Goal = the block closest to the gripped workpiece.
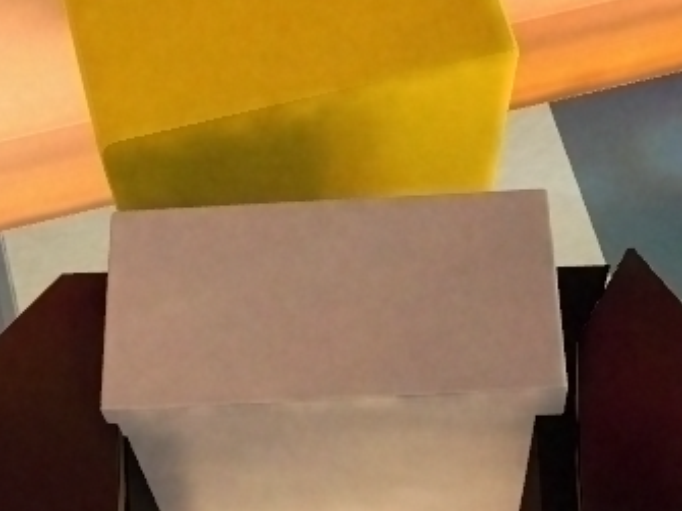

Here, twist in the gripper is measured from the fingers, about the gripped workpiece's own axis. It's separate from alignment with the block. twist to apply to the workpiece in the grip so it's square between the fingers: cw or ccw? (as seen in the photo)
cw
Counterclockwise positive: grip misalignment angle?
+2°
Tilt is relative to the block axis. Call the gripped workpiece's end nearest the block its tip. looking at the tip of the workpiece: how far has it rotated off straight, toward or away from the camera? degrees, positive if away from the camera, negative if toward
+7°
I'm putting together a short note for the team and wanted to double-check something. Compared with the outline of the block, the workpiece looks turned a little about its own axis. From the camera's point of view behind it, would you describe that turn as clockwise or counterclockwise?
Counterclockwise
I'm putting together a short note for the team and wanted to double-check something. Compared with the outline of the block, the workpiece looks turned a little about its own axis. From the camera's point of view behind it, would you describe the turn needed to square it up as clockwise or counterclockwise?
Clockwise
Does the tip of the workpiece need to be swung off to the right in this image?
No.
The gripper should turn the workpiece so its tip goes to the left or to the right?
So the tip goes to the left.
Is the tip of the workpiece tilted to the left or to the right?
The tip is tilted to the right.
